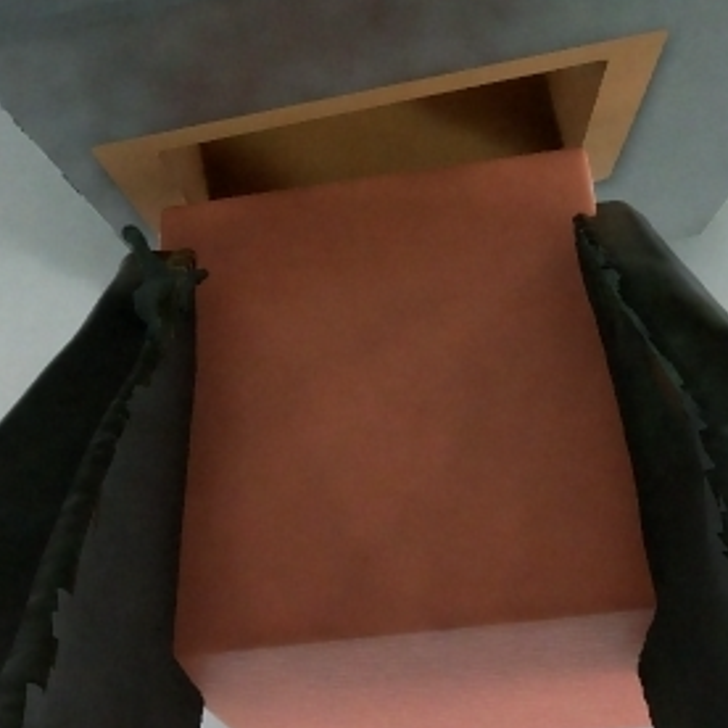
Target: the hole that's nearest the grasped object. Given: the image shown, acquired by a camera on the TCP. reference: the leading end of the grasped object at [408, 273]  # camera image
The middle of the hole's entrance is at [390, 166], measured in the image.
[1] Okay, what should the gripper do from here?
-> Tilt the grasped object's back end 7.4° right and 17.0° to the far side, pivoting on its leading end. Roll it 7.4° clockwise, as seen from its back end. Shift the grasped object 2.6 mm to the near side. Then guide it straight in.
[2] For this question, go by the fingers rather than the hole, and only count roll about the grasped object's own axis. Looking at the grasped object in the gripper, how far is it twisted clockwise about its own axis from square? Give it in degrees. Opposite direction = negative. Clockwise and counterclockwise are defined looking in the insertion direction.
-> -7.2
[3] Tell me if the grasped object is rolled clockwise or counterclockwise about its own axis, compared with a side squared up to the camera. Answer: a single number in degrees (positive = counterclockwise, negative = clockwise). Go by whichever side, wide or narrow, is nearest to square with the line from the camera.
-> 8.8
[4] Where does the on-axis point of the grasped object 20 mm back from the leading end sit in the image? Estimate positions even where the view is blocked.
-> [423, 499]
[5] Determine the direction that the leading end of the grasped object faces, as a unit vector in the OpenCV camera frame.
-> [-0.04, -0.77, 0.63]
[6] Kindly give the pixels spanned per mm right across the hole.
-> 11.2
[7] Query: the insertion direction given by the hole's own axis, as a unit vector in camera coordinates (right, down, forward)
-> [-0.20, -0.90, 0.38]
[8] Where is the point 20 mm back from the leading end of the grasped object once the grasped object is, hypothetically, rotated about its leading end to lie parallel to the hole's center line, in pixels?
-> [458, 508]
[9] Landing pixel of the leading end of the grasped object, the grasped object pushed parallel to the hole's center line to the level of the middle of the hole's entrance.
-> [386, 174]
